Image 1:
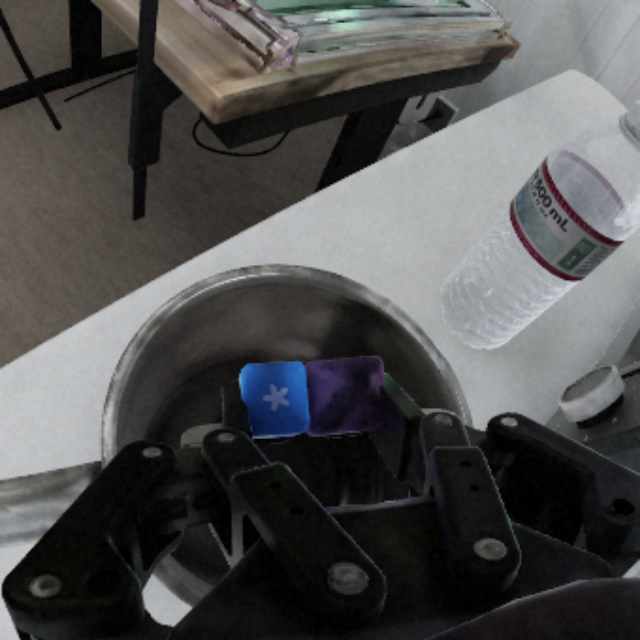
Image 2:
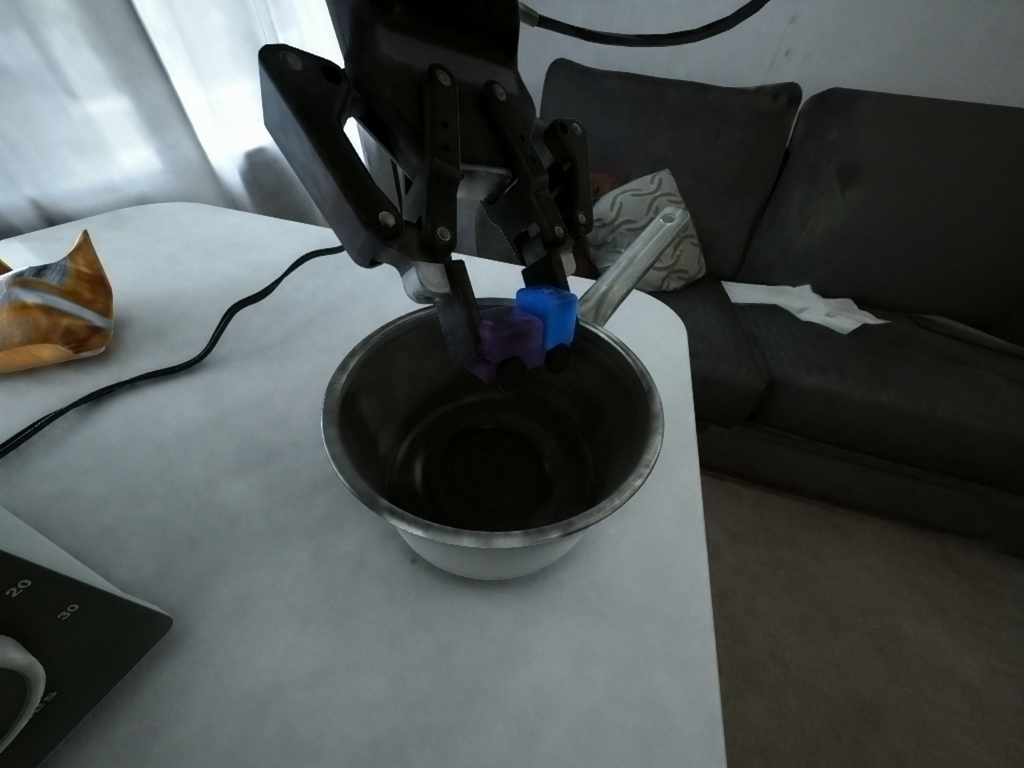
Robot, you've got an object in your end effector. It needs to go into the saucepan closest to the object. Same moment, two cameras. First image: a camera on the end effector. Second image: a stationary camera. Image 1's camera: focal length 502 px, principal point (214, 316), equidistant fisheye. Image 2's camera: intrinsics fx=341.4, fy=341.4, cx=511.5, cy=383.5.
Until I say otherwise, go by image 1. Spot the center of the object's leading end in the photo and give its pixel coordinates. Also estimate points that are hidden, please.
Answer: (300, 406)

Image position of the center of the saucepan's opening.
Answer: (310, 434)

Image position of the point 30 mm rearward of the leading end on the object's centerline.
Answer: (316, 394)

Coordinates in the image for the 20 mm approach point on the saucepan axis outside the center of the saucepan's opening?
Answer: (328, 418)

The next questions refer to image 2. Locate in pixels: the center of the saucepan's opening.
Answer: (497, 379)

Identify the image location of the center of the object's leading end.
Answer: (519, 371)

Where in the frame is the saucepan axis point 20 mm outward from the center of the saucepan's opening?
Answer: (498, 346)

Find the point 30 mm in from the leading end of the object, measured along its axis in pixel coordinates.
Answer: (524, 307)

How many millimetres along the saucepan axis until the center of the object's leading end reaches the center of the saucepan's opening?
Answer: 8.4 mm

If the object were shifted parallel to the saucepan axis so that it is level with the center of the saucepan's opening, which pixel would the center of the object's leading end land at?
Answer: (518, 385)

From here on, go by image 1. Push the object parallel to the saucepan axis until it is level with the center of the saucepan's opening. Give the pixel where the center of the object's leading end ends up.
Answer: (293, 413)

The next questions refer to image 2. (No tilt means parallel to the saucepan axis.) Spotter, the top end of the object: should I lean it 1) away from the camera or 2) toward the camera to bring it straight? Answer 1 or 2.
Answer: 2

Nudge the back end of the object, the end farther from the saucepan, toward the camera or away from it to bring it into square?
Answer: Toward the camera

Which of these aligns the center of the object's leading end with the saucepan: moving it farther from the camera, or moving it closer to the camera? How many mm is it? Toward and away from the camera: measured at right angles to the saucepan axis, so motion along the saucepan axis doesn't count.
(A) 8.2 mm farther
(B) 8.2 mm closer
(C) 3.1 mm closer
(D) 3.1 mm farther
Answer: D

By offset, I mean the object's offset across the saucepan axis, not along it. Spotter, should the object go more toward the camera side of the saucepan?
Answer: No

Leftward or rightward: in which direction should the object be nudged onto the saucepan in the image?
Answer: Leftward

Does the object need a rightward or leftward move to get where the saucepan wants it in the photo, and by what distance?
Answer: Leftward, 9.9 mm
